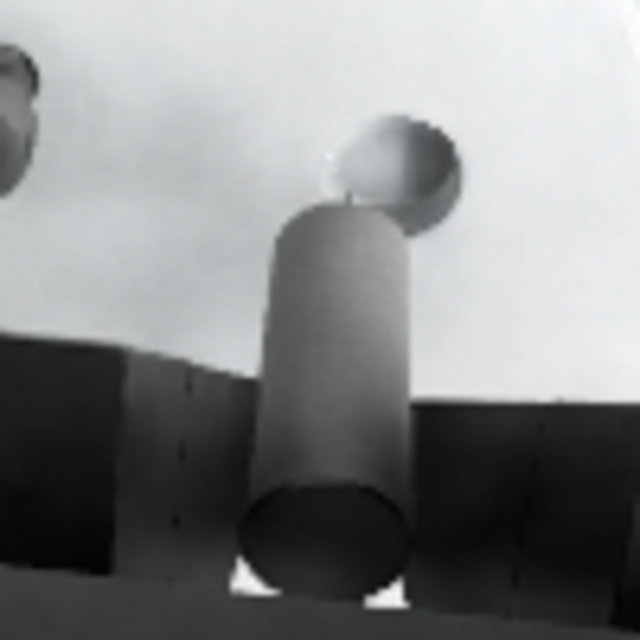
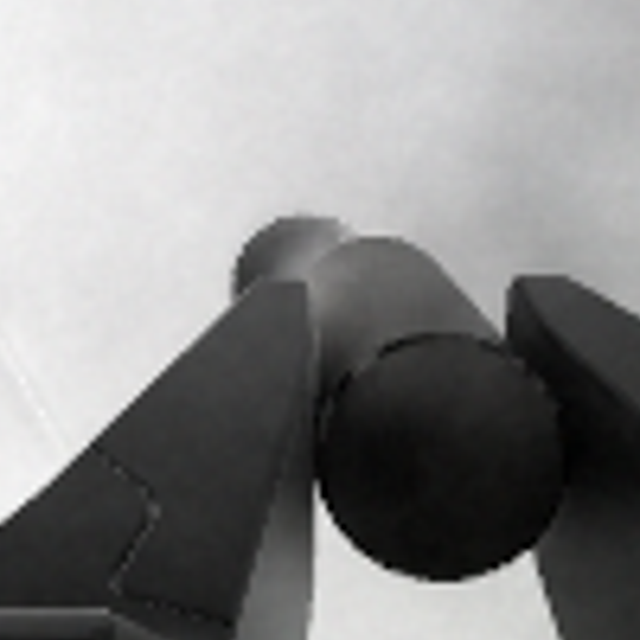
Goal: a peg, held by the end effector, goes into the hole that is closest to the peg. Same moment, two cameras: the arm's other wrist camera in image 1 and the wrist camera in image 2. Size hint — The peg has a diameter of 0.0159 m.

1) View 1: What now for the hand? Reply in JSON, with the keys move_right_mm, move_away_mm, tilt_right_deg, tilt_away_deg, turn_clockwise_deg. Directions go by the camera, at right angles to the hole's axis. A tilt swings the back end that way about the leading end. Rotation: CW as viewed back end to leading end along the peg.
{"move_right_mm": 6.3, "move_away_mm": 0.2, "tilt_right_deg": 1, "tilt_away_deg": 0, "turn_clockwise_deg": 0}
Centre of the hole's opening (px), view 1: (393, 180)
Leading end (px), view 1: (341, 258)
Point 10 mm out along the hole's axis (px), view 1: (394, 221)
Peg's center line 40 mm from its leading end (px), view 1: (329, 482)
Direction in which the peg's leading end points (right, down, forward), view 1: [0.04, -0.60, 0.80]
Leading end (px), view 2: (376, 316)
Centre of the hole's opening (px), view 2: (308, 291)
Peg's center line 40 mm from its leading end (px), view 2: (424, 422)
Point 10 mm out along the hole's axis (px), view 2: (310, 307)
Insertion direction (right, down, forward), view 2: [0.08, -0.05, 1.00]
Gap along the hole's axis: 18.5 mm
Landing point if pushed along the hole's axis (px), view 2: (365, 286)
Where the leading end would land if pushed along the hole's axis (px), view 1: (342, 178)
